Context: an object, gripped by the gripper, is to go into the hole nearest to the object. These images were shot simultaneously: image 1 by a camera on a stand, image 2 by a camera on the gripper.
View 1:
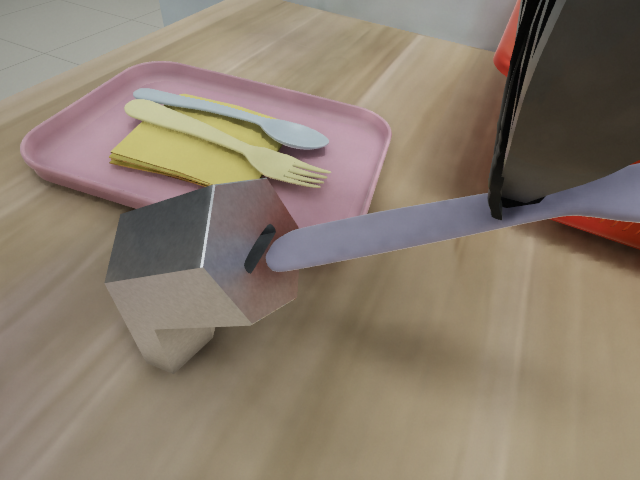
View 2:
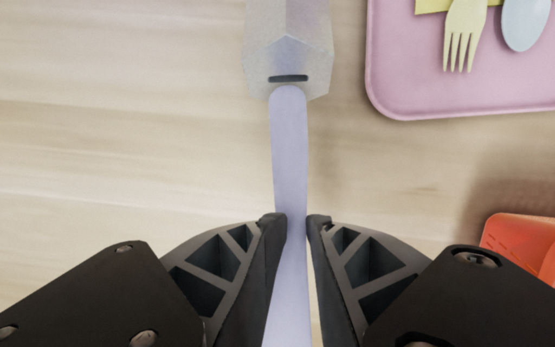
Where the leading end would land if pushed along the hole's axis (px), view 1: (263, 252)
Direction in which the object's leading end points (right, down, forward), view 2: [0.01, -0.92, 0.39]
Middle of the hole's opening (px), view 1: (260, 246)
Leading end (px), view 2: (287, 86)
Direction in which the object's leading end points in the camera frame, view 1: [-0.83, 0.15, 0.54]
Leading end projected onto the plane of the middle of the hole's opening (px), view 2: (287, 81)
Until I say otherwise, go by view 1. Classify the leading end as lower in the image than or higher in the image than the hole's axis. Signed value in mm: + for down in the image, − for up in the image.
2.2
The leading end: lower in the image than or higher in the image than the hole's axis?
Lower
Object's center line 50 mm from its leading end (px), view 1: (409, 227)
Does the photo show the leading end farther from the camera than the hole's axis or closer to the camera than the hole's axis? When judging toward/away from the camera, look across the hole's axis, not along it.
Farther
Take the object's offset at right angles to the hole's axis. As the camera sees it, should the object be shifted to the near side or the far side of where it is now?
the near side
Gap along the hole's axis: 2.9 mm
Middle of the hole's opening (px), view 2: (287, 78)
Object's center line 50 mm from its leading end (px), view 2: (287, 170)
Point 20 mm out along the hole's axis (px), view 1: (307, 238)
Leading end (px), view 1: (270, 251)
